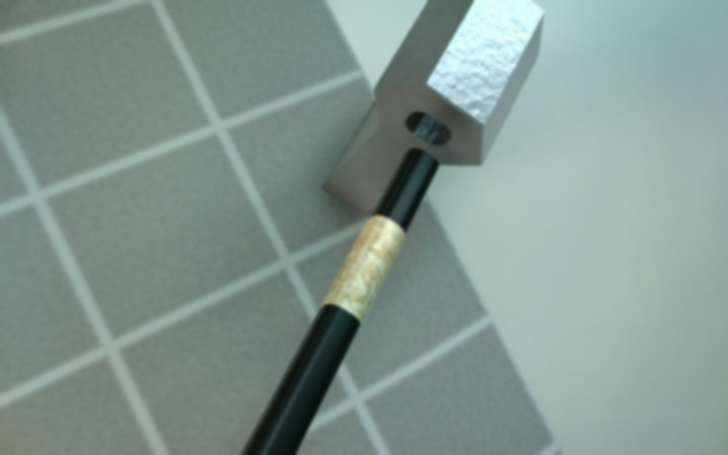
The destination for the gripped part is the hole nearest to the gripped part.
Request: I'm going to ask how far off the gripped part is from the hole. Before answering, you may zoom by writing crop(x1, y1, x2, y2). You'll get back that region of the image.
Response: crop(270, 40, 510, 280)
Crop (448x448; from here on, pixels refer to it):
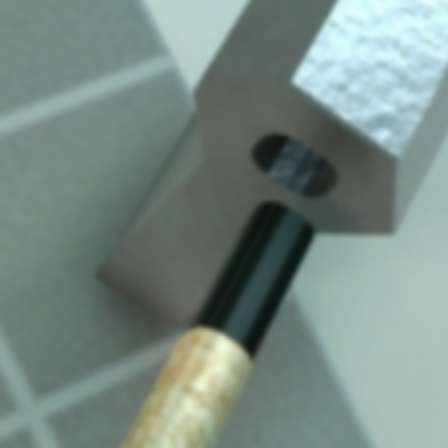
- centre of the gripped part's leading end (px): [283, 223]
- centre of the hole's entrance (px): [294, 166]
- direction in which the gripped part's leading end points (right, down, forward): [0.40, -0.74, 0.53]
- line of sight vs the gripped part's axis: 51°
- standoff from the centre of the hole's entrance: 6 mm
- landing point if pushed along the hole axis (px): [306, 181]
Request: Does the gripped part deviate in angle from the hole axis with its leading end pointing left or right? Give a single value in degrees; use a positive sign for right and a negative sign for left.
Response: -1
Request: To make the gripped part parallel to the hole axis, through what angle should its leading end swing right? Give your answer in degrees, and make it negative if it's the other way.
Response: 1
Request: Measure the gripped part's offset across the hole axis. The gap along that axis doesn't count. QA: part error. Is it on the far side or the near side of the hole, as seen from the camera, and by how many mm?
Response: Far side, 2 mm
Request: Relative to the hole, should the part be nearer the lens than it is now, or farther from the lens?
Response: Nearer
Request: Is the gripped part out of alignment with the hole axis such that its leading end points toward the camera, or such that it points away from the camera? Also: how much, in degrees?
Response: away, 10°
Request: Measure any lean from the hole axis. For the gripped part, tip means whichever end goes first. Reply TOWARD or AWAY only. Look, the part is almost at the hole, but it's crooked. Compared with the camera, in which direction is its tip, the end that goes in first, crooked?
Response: AWAY
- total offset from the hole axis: 2 mm
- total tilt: 10°
